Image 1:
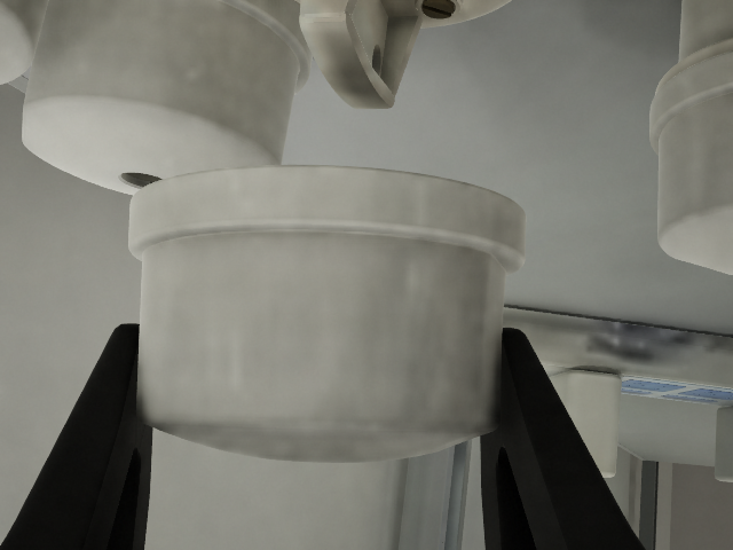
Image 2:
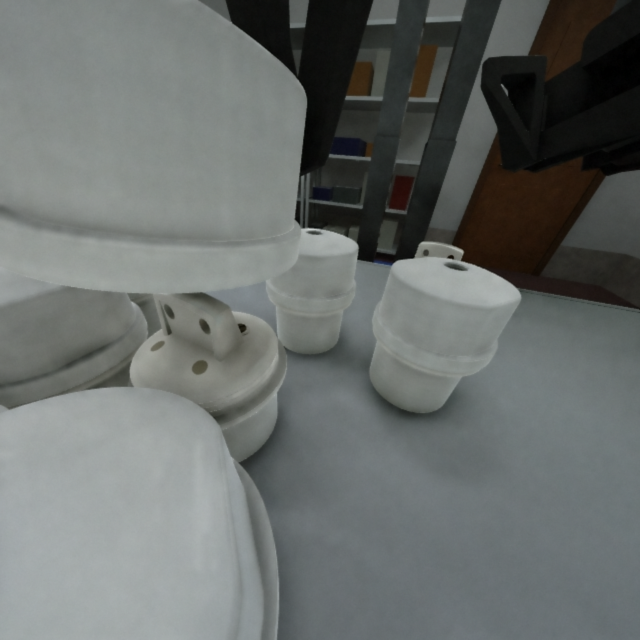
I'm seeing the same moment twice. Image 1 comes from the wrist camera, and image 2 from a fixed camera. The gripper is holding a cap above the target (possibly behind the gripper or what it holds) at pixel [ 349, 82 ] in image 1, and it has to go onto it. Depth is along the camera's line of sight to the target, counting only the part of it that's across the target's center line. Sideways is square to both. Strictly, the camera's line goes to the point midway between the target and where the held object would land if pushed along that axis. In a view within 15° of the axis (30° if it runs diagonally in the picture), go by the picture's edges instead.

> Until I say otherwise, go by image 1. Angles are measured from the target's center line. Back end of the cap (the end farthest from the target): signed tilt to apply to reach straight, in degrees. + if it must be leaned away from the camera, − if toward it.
-5°

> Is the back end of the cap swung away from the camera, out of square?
Yes

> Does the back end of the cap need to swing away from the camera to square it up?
No

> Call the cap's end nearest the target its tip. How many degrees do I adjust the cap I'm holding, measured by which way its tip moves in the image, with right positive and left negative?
6°

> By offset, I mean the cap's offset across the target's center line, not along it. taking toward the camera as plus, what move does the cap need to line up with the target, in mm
+6 mm

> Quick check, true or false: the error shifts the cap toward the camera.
False
